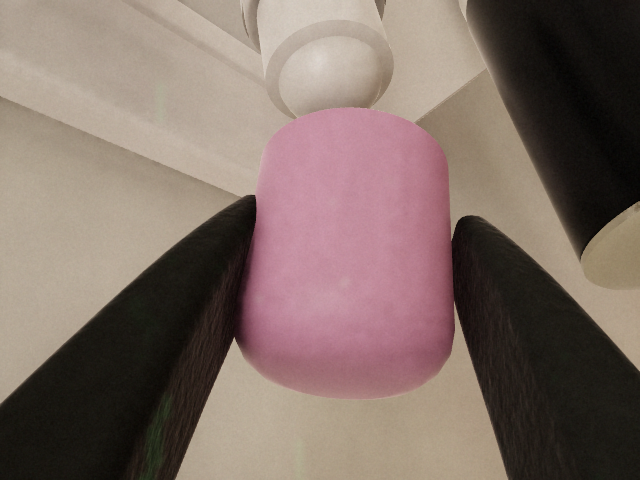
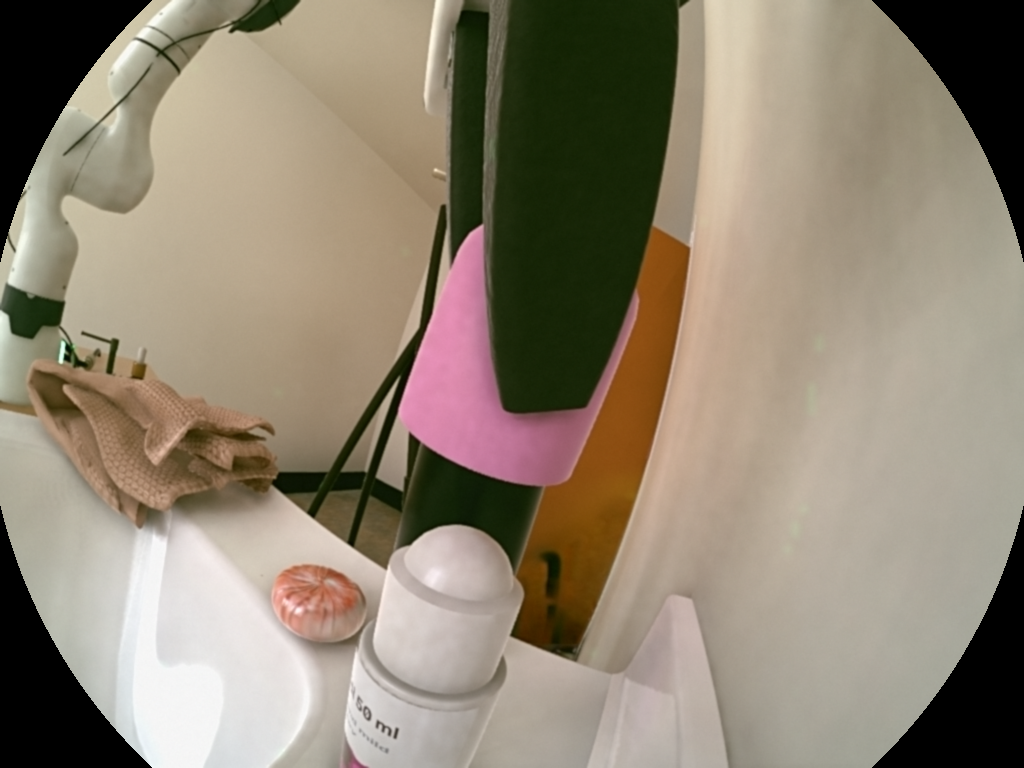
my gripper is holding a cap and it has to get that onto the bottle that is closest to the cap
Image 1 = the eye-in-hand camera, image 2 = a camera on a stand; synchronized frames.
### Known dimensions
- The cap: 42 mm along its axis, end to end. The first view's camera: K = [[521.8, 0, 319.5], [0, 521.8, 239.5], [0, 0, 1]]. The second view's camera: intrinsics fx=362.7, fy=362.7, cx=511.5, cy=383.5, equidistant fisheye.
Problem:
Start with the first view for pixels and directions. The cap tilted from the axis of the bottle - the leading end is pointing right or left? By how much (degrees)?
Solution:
13° right
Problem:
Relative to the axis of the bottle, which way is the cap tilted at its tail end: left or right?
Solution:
left
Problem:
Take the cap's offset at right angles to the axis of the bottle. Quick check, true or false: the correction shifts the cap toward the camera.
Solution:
False
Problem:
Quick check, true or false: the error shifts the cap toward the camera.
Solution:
True
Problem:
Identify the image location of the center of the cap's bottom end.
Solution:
(353, 175)
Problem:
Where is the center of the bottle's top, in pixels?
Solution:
(338, 111)
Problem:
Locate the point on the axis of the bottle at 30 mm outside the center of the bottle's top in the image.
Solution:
(363, 221)
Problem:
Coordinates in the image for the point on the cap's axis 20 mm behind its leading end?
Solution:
(347, 263)
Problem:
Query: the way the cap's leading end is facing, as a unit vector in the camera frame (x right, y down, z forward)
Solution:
[0.09, -0.85, 0.52]
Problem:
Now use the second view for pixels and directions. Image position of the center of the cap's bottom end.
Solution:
(486, 437)
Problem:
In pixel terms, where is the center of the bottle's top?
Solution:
(470, 531)
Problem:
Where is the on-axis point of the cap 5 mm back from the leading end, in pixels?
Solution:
(495, 415)
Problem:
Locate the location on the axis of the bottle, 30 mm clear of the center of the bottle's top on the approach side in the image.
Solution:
(510, 396)
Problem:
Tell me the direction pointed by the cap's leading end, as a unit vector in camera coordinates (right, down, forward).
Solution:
[-0.37, 0.92, 0.14]
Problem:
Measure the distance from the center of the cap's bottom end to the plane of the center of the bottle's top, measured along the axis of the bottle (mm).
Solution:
20.5
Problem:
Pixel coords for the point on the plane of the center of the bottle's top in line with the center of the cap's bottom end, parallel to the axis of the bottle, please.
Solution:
(459, 530)
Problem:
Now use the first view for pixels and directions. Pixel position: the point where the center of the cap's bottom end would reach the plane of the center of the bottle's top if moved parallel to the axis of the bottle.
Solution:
(336, 103)
